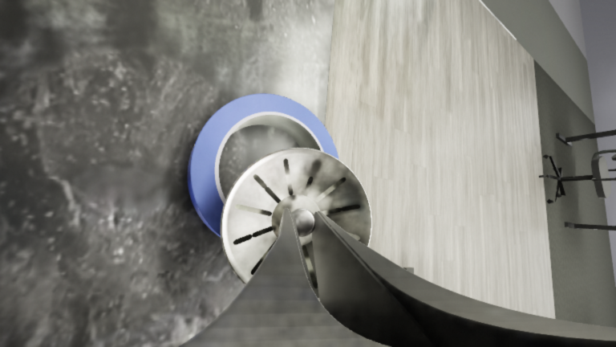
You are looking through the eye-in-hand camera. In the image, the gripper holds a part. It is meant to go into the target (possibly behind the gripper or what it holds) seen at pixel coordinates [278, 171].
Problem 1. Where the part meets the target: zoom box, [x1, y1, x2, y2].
[110, 27, 430, 347]
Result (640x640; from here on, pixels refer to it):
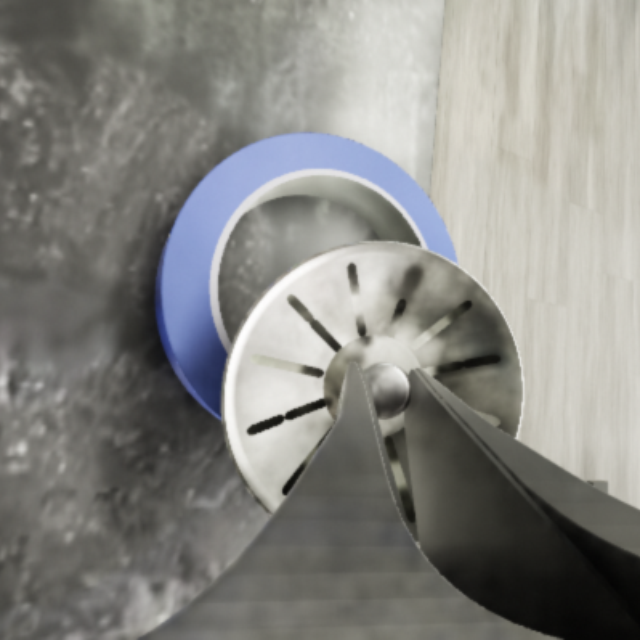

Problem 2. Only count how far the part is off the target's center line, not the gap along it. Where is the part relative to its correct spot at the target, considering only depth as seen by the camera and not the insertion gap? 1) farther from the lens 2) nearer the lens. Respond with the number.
1

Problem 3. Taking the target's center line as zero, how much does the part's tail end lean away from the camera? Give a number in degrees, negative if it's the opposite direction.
-18.5

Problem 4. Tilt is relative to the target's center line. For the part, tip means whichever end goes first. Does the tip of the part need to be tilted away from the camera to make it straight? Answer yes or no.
no

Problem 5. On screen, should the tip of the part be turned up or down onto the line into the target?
down

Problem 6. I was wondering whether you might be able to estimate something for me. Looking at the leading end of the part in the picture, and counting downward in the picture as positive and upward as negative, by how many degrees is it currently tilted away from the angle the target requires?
-2.4°

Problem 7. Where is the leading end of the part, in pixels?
(373, 384)

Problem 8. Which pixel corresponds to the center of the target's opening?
(337, 288)

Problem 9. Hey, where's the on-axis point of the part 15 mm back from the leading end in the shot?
(382, 392)

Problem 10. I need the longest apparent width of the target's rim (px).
232 px

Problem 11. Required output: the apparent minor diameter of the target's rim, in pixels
212 px

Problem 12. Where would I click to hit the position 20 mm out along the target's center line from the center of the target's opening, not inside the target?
(364, 280)

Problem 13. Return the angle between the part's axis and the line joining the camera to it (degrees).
12.4°

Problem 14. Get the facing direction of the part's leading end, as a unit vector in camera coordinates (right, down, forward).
[-0.21, 0.05, 0.98]

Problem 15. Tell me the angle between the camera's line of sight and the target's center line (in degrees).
24.6°

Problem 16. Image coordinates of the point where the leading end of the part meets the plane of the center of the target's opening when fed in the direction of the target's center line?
(350, 381)

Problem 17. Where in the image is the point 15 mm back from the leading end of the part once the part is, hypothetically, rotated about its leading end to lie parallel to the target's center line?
(398, 388)
